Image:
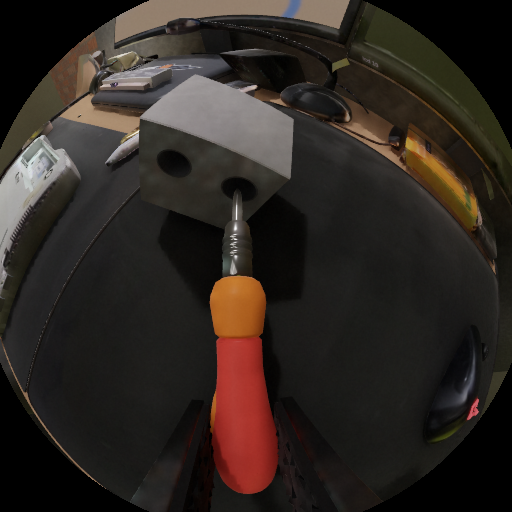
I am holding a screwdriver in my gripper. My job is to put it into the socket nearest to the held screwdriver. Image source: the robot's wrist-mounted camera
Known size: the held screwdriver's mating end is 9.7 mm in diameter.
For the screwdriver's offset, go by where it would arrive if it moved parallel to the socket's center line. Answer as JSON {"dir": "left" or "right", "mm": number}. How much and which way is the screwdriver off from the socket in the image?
{"dir": "left", "mm": 0.7}
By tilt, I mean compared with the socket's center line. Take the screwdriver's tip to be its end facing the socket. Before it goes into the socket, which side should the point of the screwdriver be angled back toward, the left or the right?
It should be angled back toward the right.
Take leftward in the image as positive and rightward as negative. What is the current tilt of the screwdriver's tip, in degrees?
11°
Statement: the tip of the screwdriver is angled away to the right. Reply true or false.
false
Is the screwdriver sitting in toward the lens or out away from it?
in
